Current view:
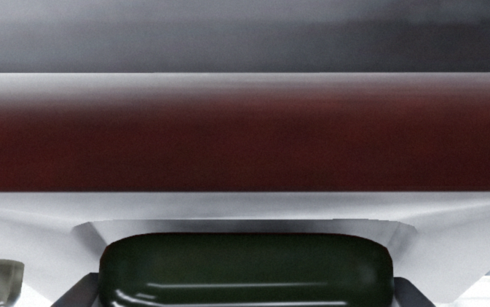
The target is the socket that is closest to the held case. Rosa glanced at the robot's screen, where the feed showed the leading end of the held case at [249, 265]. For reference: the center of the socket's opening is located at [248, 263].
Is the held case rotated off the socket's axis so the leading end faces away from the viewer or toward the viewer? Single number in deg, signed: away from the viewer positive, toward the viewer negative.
-1
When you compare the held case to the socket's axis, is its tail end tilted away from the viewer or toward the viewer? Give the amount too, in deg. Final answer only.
1° away
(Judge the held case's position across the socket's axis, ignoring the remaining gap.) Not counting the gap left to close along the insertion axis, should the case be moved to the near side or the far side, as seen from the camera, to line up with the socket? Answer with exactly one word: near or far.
far
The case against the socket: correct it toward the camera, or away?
away
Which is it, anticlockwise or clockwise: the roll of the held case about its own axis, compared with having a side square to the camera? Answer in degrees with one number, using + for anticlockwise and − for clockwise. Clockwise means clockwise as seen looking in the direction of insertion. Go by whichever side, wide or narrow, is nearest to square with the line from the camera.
2
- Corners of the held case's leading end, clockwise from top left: [91, 228], [398, 229], [362, 291], [142, 290]
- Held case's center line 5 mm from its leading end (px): [249, 299]
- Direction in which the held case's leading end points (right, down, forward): [0.00, -0.91, 0.42]
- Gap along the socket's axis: 1.6 mm
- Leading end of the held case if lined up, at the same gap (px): [248, 273]
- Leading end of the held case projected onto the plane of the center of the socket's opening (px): [249, 254]
